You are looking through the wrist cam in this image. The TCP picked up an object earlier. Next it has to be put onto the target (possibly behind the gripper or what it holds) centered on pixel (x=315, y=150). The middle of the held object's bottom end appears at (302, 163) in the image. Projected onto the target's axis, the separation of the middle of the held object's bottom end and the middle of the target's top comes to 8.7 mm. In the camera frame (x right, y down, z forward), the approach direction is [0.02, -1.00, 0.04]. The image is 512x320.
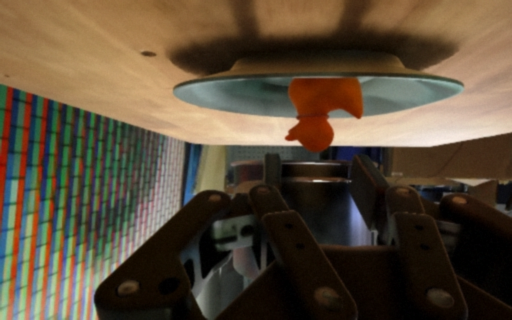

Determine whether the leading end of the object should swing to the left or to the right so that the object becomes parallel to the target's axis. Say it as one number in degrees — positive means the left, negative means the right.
-1
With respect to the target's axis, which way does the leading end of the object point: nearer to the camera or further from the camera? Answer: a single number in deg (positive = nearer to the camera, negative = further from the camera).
-1
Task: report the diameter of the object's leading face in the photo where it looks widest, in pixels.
147 px
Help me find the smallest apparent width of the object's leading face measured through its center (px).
7 px
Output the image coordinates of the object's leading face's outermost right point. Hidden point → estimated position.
(377, 163)
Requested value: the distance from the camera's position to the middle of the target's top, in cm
22.3 cm
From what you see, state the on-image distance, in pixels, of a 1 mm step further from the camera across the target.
0.1
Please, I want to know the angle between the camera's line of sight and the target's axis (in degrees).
86°
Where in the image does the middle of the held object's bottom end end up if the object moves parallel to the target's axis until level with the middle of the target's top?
(302, 150)
